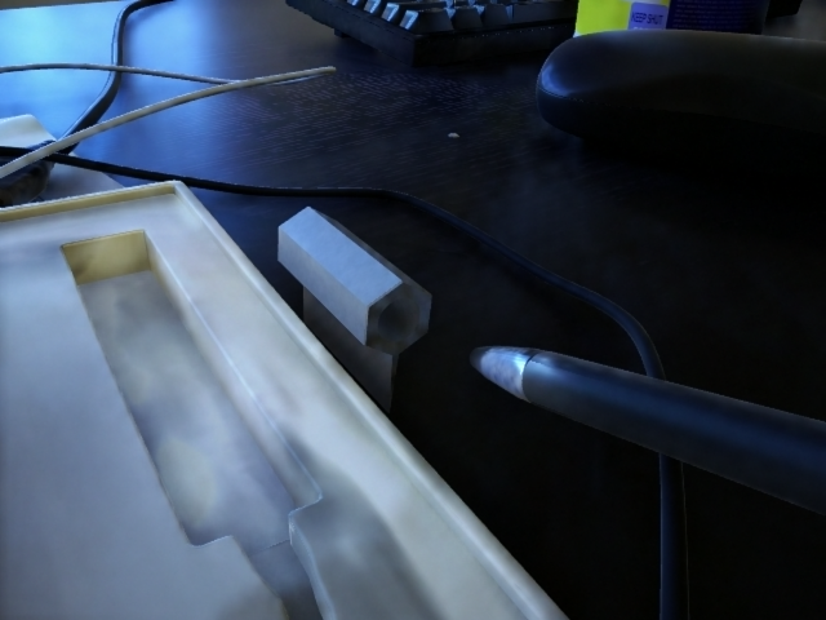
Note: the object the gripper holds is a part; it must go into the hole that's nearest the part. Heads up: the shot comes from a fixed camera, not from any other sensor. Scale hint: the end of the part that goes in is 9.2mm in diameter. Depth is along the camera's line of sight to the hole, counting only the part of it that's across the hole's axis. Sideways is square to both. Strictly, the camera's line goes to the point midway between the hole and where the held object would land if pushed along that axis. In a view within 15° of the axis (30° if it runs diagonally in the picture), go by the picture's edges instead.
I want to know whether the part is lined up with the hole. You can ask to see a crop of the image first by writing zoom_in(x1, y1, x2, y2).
zoom_in(340, 190, 590, 440)
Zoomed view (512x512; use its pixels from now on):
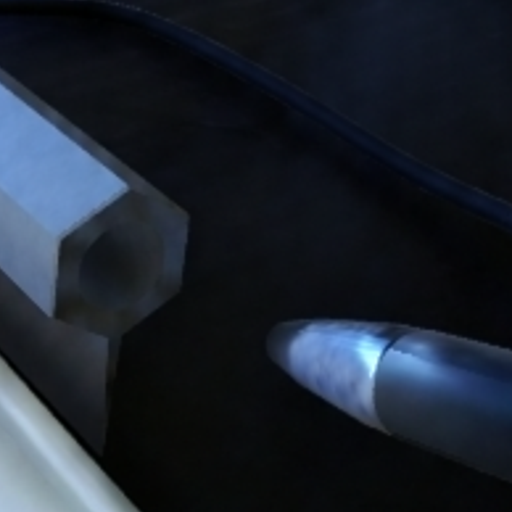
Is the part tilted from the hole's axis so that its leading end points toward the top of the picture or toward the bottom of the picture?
down
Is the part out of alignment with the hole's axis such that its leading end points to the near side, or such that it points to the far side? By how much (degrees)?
20 degrees to the far side
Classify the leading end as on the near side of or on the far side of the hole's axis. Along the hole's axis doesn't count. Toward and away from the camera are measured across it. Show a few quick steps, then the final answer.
Leading end at x=284, y=343, hole at x=122, y=266
Gap along the axis ≈ 16.0 mm
Pushed straight in, it lands at x=191, y=266
Its miss has a component of 53.0 px to the far side
Scale that way ≈ 7.29 px/mm
Offset = 53.0 / 7.29 = 7.3 mm
Answer: far side
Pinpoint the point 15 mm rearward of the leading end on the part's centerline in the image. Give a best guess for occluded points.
x=373, y=371
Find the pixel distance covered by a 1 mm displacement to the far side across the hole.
7.5
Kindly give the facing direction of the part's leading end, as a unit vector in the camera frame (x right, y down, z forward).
[-0.42, -0.10, 0.90]
